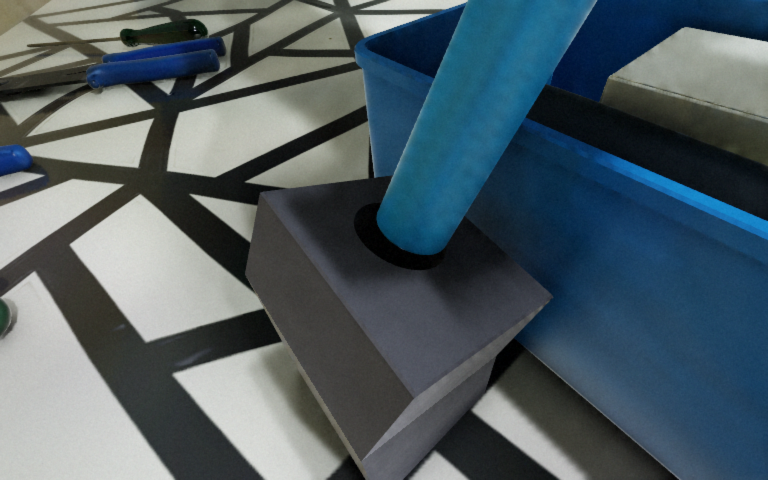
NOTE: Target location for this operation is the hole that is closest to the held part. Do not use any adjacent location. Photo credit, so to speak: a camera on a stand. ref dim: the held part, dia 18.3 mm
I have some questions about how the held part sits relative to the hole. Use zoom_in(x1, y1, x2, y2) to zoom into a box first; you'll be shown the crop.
zoom_in(160, 0, 600, 440)
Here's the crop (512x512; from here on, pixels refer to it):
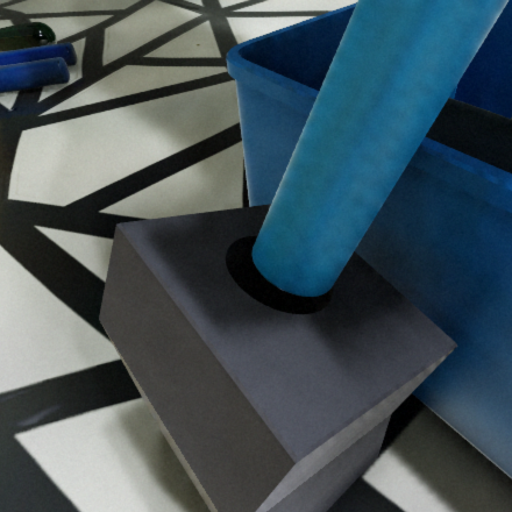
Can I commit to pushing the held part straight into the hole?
Yes. It's lined up and straight, so guide it straight in.
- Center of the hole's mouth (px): [280, 271]
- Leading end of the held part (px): [292, 266]
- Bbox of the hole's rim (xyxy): [225, 235, 332, 314]
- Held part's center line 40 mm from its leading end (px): [391, 74]
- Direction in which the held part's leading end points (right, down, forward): [-0.34, 0.72, 0.61]
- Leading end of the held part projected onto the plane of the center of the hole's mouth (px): [289, 271]
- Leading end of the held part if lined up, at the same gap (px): [282, 267]
